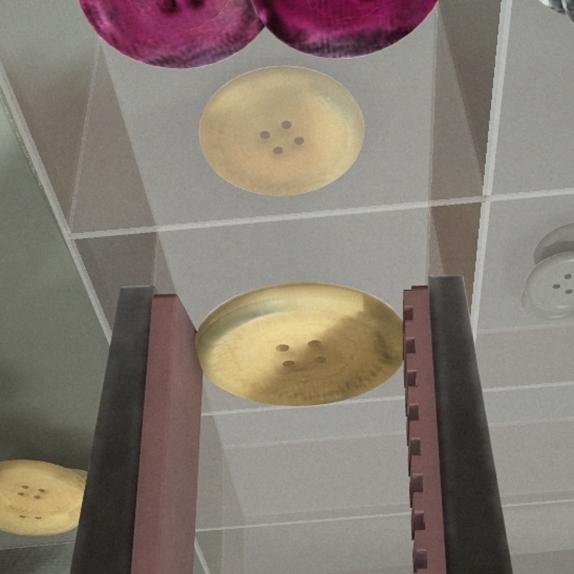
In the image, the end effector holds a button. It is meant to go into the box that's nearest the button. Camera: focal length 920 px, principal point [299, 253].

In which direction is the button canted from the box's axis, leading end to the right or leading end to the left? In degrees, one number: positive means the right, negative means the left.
1
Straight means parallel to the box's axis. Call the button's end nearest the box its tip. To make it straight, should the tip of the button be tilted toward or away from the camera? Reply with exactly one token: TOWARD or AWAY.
AWAY
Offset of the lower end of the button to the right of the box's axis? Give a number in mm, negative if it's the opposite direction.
1.2
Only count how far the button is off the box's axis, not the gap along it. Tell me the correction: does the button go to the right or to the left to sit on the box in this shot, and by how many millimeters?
To the left, 1.2 millimeters
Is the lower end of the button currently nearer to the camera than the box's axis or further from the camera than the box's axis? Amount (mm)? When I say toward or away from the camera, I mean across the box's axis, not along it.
7.6 mm nearer
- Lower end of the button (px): [301, 338]
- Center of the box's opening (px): [291, 323]
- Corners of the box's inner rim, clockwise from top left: [72, 238], [482, 201], [464, 390], [145, 417]
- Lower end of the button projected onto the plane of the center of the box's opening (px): [298, 292]
